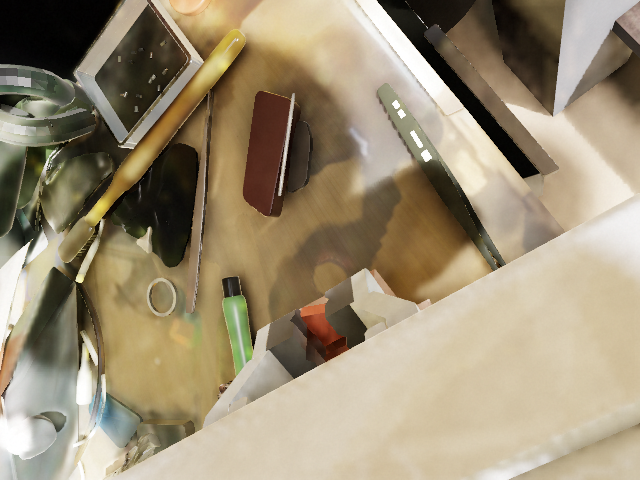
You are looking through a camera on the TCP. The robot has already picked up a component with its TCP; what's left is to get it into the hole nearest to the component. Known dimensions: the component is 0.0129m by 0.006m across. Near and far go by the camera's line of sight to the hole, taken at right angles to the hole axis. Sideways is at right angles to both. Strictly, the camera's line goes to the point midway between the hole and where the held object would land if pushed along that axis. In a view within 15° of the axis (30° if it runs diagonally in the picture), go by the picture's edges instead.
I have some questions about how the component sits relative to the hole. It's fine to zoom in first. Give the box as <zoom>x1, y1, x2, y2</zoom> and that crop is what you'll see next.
<zoom>290, 260, 400, 370</zoom>
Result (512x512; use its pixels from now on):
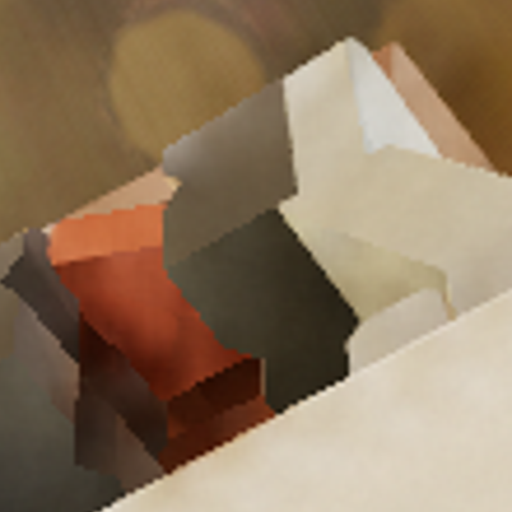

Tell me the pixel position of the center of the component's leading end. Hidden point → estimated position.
(231, 348)

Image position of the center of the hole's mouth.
(233, 369)

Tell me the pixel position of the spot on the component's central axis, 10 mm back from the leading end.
(144, 252)

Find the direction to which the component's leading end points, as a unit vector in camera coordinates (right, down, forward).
[0.60, 0.72, 0.35]

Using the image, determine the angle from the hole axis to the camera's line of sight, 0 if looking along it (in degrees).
60°

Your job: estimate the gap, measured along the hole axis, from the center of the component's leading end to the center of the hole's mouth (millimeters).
3 mm

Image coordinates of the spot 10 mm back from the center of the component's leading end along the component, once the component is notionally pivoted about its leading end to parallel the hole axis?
(145, 248)

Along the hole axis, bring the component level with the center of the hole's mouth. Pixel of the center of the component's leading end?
(257, 379)

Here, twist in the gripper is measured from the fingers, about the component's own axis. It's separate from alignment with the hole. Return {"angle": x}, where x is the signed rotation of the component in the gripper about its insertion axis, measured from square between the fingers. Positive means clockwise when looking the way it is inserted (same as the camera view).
{"angle": 6}

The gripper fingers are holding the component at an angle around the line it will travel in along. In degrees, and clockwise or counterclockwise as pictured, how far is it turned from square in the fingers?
6 degrees, clockwise

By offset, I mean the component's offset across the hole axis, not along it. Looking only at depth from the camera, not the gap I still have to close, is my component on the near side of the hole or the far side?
It's on the near side.

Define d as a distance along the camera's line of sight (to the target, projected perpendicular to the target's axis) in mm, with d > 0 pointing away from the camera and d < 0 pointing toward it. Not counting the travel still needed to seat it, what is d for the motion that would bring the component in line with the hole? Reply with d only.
3

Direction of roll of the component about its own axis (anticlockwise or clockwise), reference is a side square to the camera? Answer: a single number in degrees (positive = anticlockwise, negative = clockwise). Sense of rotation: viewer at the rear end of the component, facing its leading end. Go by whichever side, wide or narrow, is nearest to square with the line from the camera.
-28
